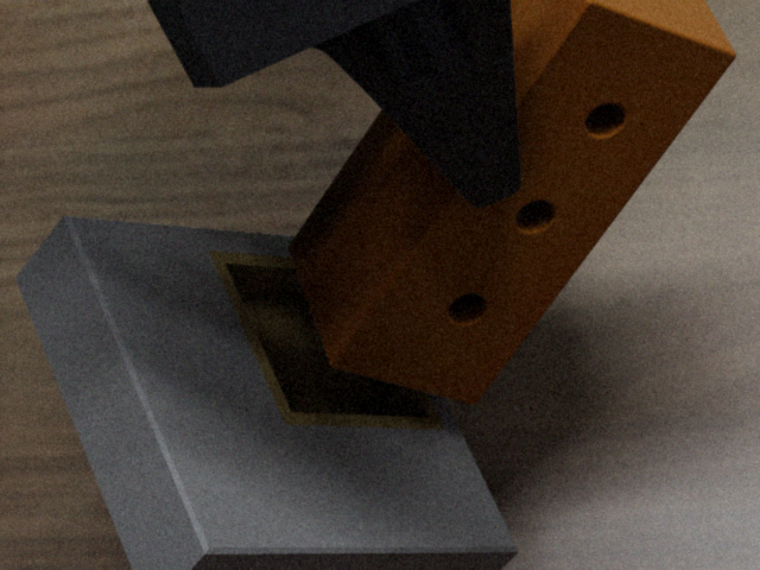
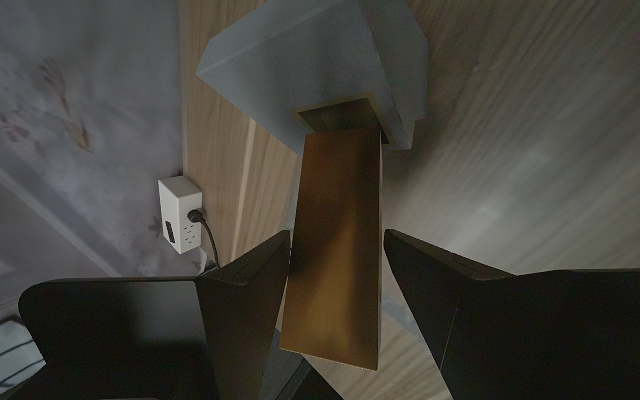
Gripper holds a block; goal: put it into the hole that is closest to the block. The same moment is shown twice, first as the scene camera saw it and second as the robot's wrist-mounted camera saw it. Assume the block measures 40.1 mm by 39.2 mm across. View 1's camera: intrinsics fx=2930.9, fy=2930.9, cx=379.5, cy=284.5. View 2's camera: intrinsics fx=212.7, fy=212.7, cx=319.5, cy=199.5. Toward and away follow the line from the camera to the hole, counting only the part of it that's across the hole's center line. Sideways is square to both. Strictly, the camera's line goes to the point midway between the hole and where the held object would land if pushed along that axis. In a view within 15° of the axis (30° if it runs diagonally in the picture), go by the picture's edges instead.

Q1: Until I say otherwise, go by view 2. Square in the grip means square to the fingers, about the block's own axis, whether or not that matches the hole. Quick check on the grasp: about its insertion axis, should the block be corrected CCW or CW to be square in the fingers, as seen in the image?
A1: CW

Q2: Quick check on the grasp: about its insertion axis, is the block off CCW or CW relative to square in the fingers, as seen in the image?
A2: CCW

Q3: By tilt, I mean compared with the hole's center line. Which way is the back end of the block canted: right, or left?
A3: It's canted right.

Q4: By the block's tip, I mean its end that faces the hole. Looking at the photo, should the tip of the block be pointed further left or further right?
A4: It should be pointed further right.

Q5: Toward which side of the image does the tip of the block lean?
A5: Left

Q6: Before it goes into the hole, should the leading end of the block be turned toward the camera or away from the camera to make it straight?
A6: toward

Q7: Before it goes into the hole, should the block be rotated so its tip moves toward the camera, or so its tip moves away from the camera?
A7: It should be rotated so its tip moves toward the camera.

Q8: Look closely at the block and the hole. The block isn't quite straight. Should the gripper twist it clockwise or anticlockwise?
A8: anticlockwise

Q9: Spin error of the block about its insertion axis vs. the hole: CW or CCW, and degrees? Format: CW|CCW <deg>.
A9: CW 14

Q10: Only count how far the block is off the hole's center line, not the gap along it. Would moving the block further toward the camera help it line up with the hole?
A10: Yes

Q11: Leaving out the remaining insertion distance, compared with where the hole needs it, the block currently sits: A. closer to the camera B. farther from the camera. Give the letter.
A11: B

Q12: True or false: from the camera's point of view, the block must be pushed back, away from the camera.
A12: False

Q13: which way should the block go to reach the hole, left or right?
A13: left
